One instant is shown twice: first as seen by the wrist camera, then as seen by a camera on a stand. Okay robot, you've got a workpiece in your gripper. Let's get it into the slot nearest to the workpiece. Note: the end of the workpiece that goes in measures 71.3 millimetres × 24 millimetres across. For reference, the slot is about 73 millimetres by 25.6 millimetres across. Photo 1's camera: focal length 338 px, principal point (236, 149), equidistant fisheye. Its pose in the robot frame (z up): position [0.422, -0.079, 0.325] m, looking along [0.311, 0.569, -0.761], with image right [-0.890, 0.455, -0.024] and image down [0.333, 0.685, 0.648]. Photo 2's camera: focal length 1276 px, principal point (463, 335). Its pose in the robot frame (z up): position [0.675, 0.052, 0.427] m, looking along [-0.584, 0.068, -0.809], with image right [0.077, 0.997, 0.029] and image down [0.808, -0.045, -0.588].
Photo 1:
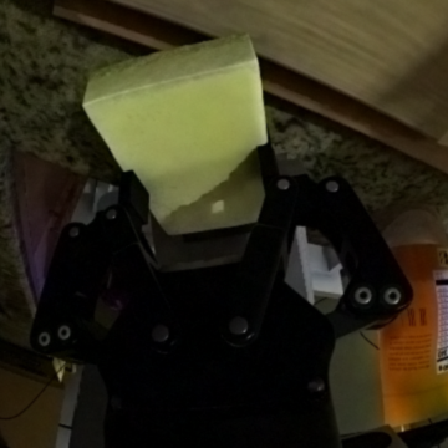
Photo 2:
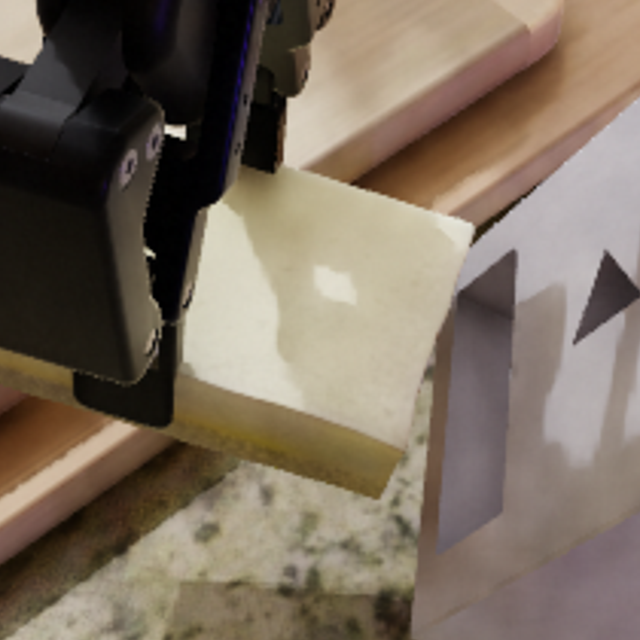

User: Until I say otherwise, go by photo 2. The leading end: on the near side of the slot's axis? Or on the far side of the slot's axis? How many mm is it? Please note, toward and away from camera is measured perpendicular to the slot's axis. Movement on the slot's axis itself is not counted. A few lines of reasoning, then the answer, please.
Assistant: Photo 2: leading end at (435, 357), slot at (478, 392)
Photo 1: leading end at (221, 213), slot at (218, 219)
Let g be the gap along the axis, d the offset away from photo 2's camera, and s the offset downward in photo 2
s ≈ -3.2 mm
In photo 2 it looks 12.2 mm out along the axis: 0.89 g + 0.45 d = 12.2
In photo 1 it looks -3.9 mm across the axis (down is positive): -0.95 d - 0.32 s = -3.9
Solving: g = 11.1 mm, d = 5.2 mm
So: 5.2 mm to the far side

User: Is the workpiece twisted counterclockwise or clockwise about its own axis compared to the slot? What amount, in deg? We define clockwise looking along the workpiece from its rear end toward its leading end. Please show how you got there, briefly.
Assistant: Across its leading end, its midline runs from (397, 477) to (467, 254)
Matched to the slot, that would run from (396, 482) to (469, 249)
So it's rolled about 3° counterclockwise
So: 3° counterclockwise

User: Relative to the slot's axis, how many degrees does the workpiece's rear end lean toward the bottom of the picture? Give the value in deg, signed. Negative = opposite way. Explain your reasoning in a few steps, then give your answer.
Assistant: Leading end at (435, 357)
50 mm back along its center line: (223, 289)
If it were straight, that would be at (237, 267)
The difference has a component of 26.0 px toward the bottom of the picture
At about 4.61 px/mm, that's 26.0 / 4.61 = 5.6 mm
Its rear end leans asin(5.6 / 50) = 6° that way, so its leading end points toward the top of the picture
So: 6

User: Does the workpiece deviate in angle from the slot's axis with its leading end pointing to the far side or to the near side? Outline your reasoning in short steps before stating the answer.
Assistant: If it were straight, the workpiece would be seen about 65° from end-on
It's seen about 90° from end-on
Its rear end leans 90 - 65 = 25° to the far side, so its leading end points to the near side
So: Near side
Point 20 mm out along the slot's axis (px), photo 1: (208, 217)
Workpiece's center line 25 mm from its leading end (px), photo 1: (212, 192)
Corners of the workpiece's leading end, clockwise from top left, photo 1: (168, 207), (271, 188), (278, 218), (169, 238)
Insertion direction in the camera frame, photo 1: [0.28, 0.25, 0.92]
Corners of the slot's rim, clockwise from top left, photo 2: (457, 294), (518, 241), (505, 513), (435, 557)
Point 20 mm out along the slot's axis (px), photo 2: (404, 359)
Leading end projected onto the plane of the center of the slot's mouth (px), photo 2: (475, 374)
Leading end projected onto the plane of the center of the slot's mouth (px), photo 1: (226, 214)

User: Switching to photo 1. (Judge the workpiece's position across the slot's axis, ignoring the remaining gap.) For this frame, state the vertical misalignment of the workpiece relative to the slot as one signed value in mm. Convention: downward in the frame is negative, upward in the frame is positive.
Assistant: +4.0 mm

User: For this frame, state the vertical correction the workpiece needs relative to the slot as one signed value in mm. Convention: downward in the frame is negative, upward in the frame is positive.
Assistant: -4.0 mm

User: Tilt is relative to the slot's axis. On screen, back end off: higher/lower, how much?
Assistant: Higher, 25°

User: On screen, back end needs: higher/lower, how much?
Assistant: Lower, 25°
